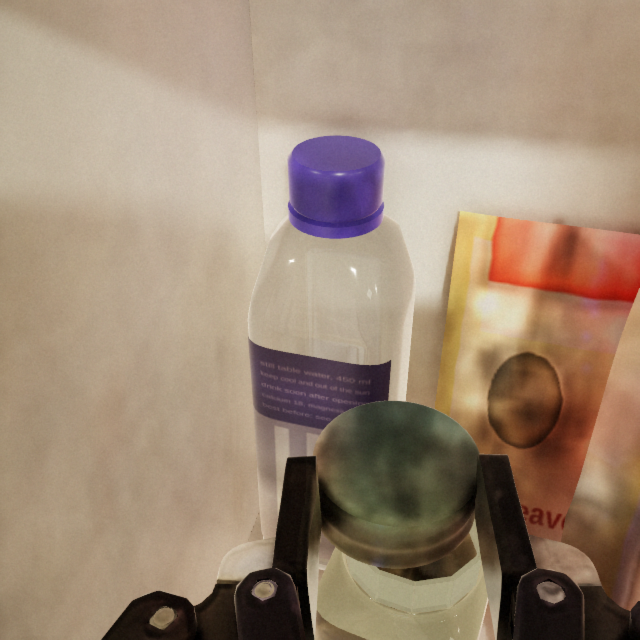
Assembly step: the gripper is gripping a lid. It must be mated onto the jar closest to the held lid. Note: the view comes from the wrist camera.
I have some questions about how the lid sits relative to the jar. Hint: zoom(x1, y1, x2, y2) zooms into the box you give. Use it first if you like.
zoom(260, 310, 560, 610)
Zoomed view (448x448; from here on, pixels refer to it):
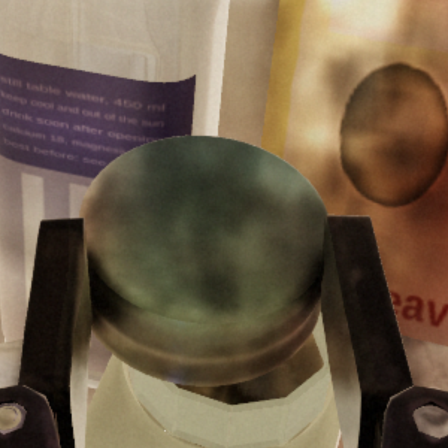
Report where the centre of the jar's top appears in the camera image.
[231, 316]
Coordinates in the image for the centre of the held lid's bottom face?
[198, 279]
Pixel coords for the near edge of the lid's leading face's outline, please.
[186, 385]
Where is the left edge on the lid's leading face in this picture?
[76, 264]
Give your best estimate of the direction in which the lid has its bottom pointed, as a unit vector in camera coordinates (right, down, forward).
[0.02, 0.82, 0.57]
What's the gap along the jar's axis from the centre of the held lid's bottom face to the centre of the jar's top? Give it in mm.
6.5 mm
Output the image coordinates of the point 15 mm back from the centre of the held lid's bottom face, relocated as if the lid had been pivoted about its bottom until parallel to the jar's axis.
[202, 222]
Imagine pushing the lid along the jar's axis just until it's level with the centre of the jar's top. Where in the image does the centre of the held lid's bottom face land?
[196, 302]
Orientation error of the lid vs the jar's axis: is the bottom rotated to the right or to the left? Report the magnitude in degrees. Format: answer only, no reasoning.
Right, 1 degree
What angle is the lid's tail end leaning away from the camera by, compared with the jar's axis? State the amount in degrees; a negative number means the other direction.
1
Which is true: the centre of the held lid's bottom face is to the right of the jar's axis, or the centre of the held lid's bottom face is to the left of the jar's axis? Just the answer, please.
Left
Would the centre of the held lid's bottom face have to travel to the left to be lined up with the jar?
No
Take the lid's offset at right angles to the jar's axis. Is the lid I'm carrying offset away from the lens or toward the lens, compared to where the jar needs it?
It's offset away from the lens.
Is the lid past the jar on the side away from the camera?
Yes
